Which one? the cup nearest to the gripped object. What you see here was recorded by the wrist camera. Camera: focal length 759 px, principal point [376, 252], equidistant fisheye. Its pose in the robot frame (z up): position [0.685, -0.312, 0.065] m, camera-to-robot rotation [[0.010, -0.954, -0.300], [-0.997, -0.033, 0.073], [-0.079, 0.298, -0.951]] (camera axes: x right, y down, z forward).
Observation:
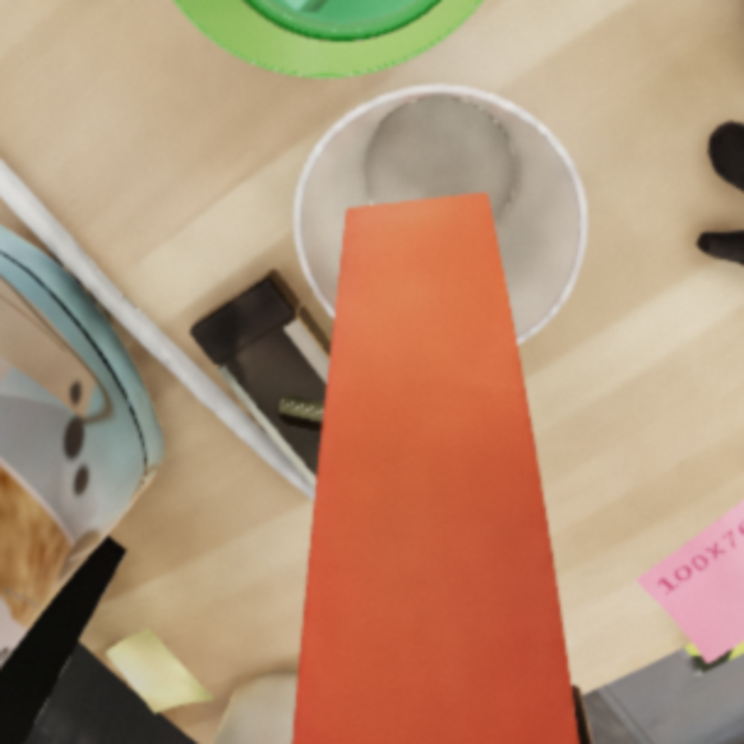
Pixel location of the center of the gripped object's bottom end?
[424, 259]
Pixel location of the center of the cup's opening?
[439, 233]
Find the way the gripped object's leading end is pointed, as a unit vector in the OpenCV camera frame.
[0.02, -0.56, 0.83]
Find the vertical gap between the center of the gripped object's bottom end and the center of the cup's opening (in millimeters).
5.8 mm
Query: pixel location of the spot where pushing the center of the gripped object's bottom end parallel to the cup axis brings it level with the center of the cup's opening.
[425, 253]
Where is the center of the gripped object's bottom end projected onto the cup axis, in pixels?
[439, 239]
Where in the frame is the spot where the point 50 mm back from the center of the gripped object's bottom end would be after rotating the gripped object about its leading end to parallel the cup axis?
[419, 338]
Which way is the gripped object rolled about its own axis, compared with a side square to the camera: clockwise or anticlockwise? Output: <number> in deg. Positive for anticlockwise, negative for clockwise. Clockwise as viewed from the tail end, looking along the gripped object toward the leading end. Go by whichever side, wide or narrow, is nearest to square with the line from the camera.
4
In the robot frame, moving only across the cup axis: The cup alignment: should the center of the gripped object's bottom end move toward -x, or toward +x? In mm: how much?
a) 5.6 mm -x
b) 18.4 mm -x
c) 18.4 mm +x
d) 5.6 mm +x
d
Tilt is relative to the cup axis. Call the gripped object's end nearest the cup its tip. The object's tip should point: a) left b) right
b
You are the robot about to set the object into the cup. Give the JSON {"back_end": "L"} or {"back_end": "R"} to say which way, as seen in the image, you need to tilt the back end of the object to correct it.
{"back_end": "L"}
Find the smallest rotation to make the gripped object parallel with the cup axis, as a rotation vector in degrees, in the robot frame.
[-3, 17, 0]
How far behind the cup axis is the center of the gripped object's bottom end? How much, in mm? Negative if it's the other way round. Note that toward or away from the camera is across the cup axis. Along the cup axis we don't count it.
5.6
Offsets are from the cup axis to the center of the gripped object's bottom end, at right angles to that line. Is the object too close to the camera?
No.
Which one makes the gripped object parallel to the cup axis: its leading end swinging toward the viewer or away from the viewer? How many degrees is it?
away, 17°
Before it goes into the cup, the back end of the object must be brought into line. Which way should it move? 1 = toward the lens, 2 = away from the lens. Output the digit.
1
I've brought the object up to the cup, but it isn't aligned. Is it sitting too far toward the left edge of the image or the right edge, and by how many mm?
The left edge, 3.7 mm
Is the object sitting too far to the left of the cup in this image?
Yes
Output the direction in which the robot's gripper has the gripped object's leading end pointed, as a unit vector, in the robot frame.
[0.29, 0.06, -0.96]
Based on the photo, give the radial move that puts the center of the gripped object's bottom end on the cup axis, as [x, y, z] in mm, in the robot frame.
[5.6, -3.7, 0.0]
